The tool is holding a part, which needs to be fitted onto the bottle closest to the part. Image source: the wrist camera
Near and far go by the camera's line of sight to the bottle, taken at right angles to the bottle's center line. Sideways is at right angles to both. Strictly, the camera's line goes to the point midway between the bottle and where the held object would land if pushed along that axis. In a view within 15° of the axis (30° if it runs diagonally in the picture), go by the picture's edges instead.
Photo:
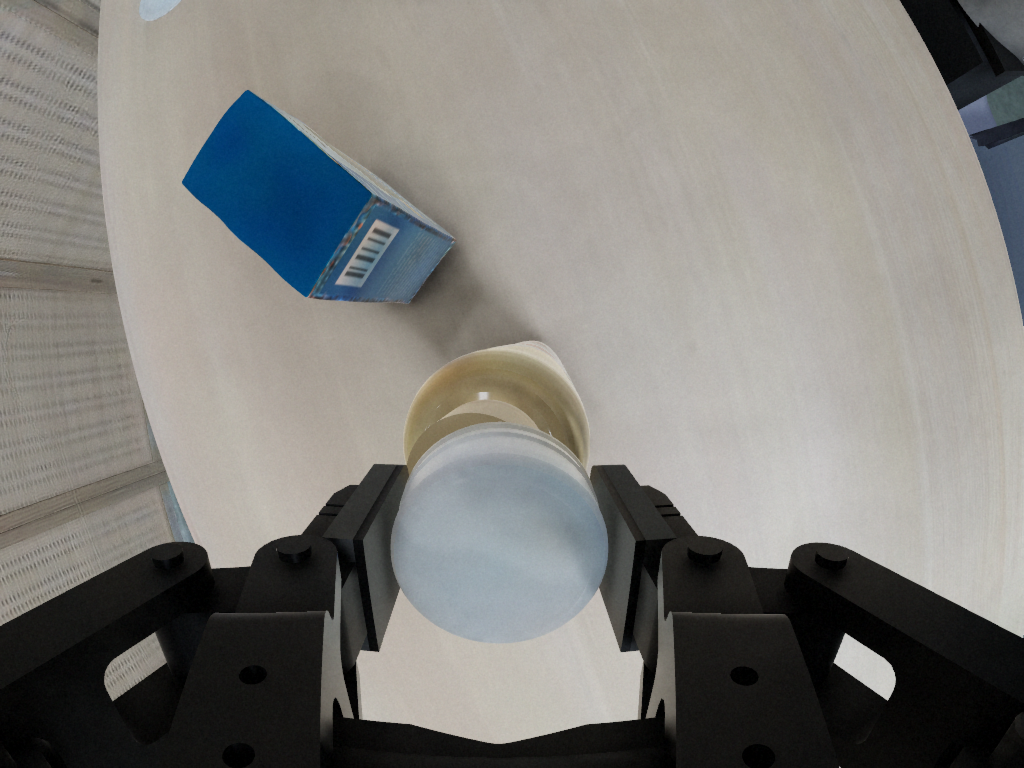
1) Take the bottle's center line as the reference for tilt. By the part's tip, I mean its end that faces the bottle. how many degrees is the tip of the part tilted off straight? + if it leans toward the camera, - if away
+2°
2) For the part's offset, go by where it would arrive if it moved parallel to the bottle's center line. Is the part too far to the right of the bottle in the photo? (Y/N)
Y
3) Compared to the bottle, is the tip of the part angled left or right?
Left.
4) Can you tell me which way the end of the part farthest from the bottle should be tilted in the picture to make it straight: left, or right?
Left
